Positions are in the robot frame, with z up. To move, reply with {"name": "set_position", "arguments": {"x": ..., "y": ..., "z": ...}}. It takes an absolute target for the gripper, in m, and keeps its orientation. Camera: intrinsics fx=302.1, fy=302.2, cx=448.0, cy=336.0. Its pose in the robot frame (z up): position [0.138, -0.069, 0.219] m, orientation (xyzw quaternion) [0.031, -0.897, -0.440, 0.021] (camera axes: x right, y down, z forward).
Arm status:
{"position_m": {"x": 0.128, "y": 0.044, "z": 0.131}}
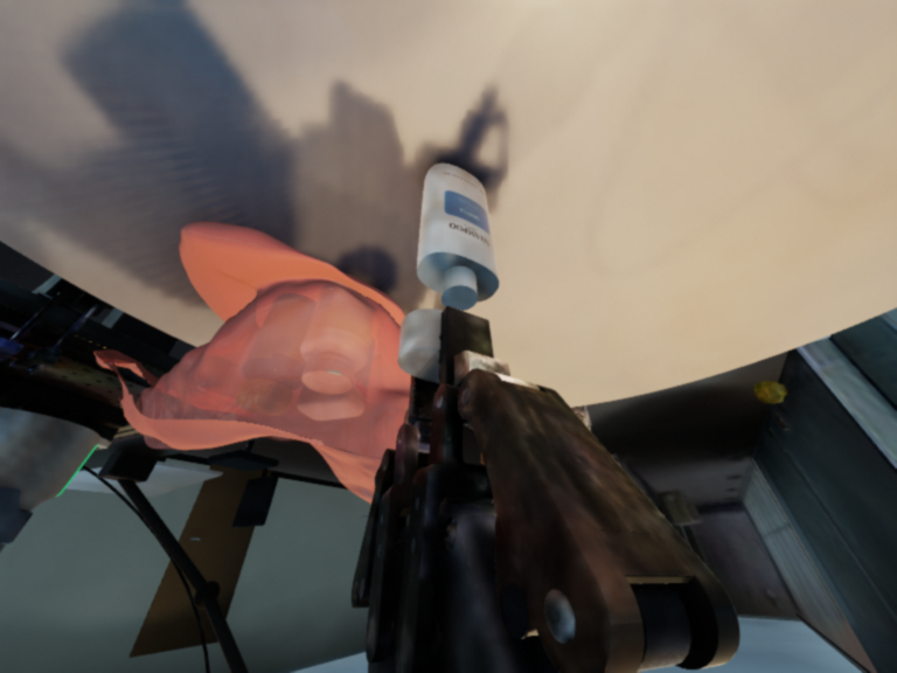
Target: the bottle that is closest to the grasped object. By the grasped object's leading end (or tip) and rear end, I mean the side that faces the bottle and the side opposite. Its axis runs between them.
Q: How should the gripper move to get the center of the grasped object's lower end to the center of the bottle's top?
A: {"name": "set_position", "arguments": {"x": 0.123, "y": 0.038, "z": 0.114}}

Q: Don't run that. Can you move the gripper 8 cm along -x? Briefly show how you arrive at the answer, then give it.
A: Now at {"x": 0.128, "y": 0.044, "z": 0.131}
Move by {"x": -0.080, "y": 0.000, "z": 0.000}
x: 0.128 - 0.080 = 0.048
y: 0.044 + 0.000 = 0.044
z: 0.131 + 0.000 = 0.131
So: {"name": "set_position", "arguments": {"x": 0.048, "y": 0.044, "z": 0.131}}
